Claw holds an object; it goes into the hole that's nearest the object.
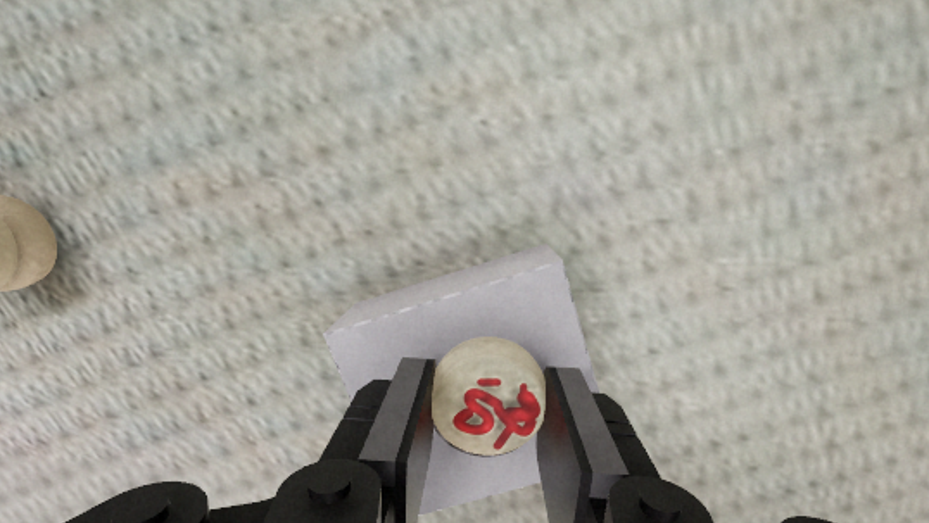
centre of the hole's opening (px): [486, 403]
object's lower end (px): [488, 382]
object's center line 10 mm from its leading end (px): [488, 407]
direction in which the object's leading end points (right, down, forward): [0.00, -0.35, 0.94]
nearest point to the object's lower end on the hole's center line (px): [486, 407]
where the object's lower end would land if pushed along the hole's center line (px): [488, 379]

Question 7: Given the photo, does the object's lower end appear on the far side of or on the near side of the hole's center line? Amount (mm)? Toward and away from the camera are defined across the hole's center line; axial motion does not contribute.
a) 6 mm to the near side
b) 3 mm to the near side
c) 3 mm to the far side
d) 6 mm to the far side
a

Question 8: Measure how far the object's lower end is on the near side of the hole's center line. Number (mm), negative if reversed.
6
